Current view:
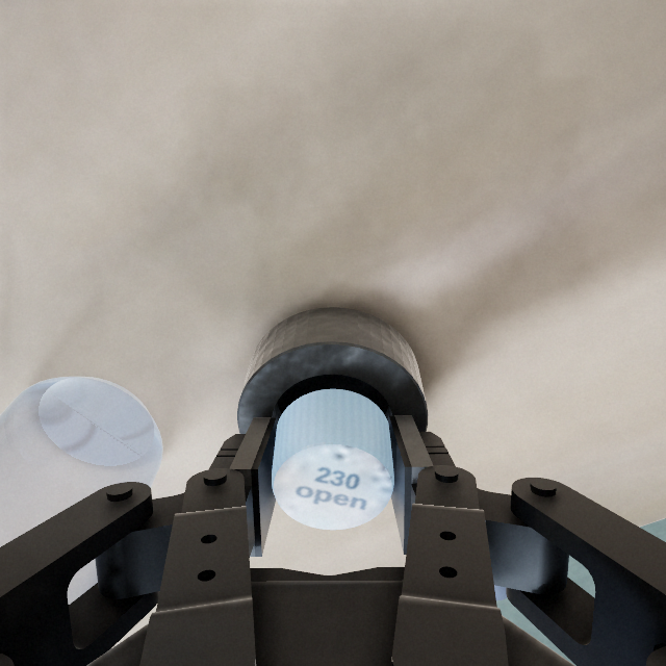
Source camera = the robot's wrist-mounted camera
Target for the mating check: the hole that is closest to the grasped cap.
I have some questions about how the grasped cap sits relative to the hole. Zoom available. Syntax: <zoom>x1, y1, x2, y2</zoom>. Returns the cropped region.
<zoom>250, 300, 480, 530</zoom>
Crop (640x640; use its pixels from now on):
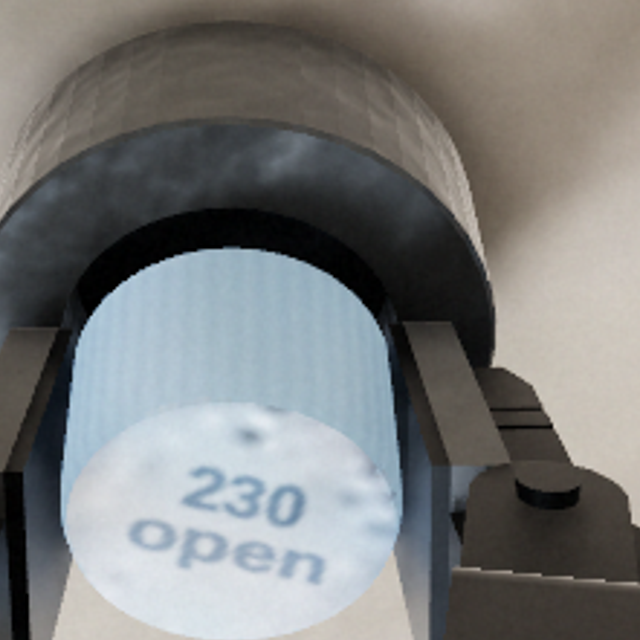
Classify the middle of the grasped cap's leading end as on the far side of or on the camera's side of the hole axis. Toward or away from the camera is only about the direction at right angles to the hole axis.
Far side
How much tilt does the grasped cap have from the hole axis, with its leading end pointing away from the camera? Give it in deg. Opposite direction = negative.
0
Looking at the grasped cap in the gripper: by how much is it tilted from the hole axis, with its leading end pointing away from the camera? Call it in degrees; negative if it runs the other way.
0
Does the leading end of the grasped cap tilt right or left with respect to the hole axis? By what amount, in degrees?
1° left
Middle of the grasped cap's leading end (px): [232, 372]
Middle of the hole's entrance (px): [229, 348]
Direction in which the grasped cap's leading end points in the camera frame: [0.00, -0.50, 0.87]
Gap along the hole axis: 1.3 mm
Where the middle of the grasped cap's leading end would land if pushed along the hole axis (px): [232, 364]
